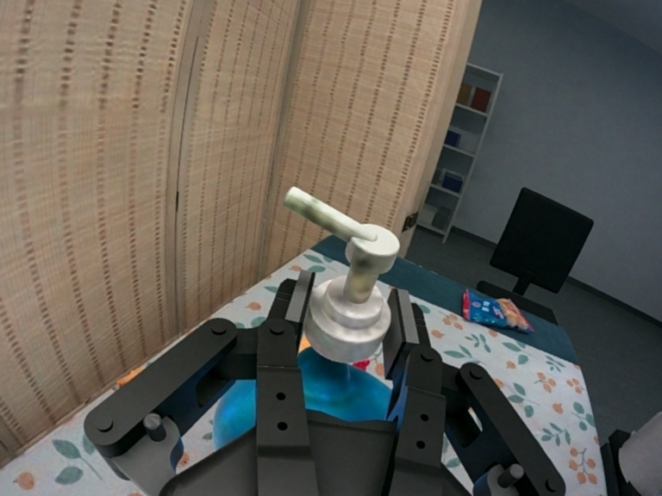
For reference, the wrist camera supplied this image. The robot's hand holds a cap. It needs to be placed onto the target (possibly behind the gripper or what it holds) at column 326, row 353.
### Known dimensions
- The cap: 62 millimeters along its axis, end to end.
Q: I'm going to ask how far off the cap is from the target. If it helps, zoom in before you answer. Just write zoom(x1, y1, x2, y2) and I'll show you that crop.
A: zoom(250, 240, 430, 420)
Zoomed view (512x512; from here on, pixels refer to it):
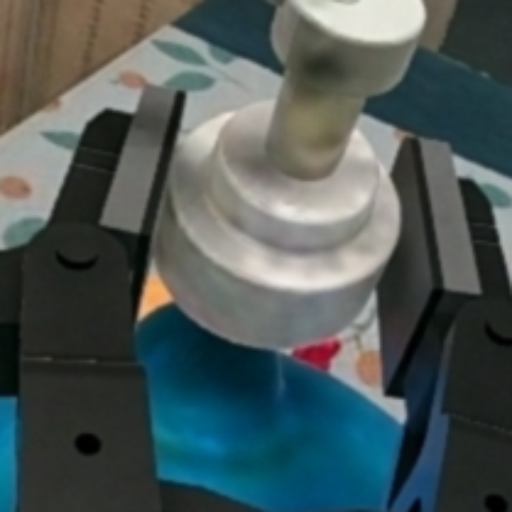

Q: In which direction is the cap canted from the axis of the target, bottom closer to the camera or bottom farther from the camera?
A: farther

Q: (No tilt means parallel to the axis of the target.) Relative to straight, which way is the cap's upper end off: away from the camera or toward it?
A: Its upper end is off toward the camera.

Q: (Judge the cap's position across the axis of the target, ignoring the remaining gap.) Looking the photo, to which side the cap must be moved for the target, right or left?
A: Left

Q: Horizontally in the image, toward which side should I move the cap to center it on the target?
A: The left.
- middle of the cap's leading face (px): (263, 256)
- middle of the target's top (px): (217, 322)
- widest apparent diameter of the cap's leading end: 226 px
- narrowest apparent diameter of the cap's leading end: 173 px
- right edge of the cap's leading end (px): (370, 291)
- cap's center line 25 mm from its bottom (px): (302, 150)
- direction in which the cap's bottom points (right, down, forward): [-0.20, 0.77, 0.61]
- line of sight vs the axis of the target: 46.5°
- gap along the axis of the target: 17.0 mm
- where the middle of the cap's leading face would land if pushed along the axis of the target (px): (237, 328)
